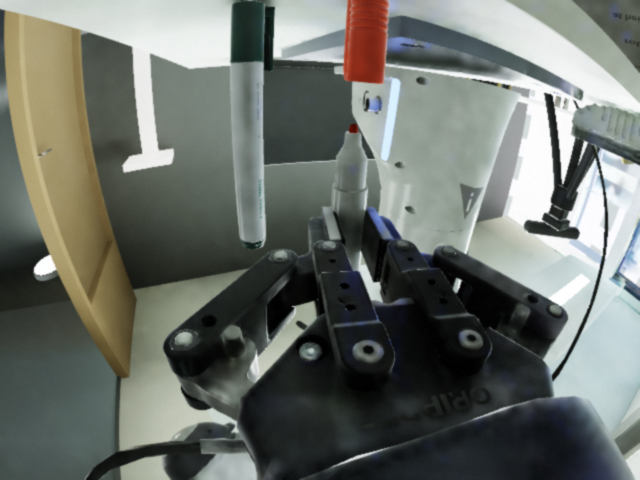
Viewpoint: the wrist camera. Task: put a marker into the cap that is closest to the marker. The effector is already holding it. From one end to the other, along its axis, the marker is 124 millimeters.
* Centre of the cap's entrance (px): [364, 82]
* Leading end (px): [353, 123]
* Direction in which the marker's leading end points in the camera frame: [0.02, -0.85, -0.53]
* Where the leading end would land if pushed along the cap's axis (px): [356, 81]
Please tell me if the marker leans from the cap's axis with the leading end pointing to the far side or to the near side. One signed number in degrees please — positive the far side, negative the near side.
-2
